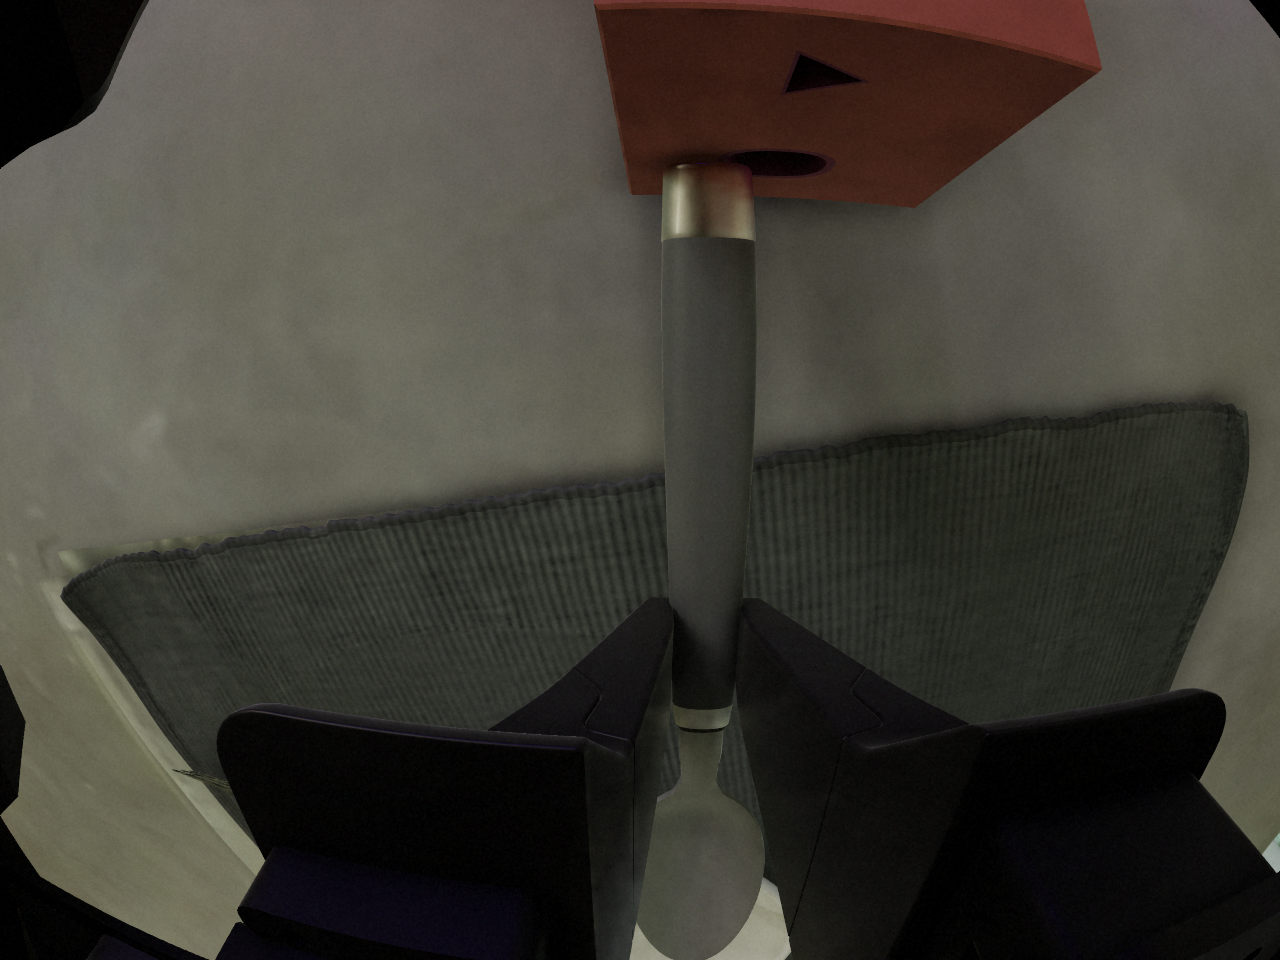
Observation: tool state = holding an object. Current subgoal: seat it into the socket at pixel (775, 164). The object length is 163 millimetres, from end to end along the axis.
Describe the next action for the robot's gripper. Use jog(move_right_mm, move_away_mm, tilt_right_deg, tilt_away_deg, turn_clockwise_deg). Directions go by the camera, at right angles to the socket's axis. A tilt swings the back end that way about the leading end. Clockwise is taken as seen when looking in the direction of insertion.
jog(10.9, 0.4, 0, -4, 0)
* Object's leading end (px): [707, 167]
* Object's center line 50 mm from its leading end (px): [708, 474]
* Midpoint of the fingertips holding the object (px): [695, 625]
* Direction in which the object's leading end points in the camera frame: [-0.01, -0.98, -0.20]
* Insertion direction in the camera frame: [0.00, -0.99, -0.12]
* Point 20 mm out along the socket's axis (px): [779, 283]
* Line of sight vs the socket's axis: 69.0°
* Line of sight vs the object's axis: 73.6°
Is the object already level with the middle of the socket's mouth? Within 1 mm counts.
Yes
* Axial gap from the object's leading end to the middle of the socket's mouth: 0.7 mm
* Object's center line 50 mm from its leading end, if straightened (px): [709, 478]
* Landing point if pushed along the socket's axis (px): [707, 163]
